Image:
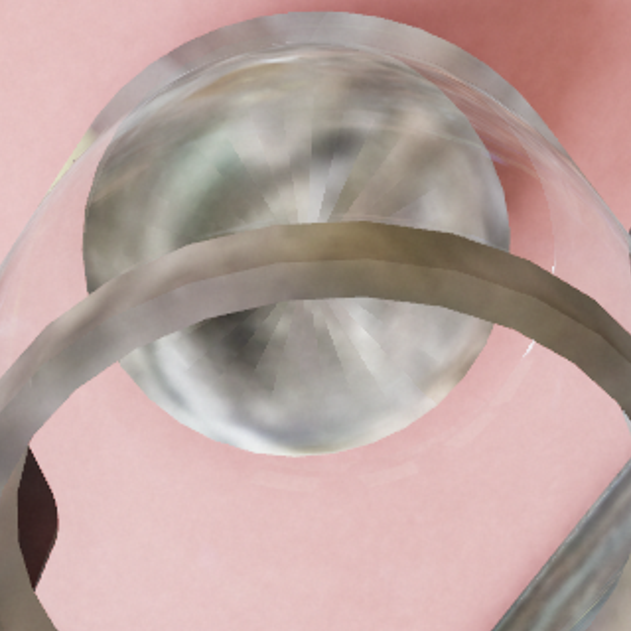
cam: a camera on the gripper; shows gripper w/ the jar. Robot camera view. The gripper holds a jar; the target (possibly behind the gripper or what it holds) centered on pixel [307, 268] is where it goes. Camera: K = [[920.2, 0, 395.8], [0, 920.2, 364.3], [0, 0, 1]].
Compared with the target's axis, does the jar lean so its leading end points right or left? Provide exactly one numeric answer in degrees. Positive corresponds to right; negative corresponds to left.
3
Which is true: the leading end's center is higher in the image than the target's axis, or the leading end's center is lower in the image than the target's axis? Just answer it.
Higher
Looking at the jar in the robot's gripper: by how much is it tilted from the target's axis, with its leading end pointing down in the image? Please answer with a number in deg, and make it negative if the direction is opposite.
-13
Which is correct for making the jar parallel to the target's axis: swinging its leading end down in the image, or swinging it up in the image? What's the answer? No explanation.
Down
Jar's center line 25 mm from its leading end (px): (329, 368)
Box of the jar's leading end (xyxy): [71, 25, 564, 471]
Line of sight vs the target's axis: 12 degrees
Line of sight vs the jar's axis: 26 degrees
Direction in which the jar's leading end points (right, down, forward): [-0.09, -0.52, 0.85]
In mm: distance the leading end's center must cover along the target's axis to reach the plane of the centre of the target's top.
Can't tell exactly from nearly end-on: probably 6 to 21 mm. A side view would settle it.
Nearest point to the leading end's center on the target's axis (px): (312, 285)
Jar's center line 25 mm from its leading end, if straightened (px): (340, 324)
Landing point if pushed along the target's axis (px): (318, 262)
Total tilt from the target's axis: 14 degrees
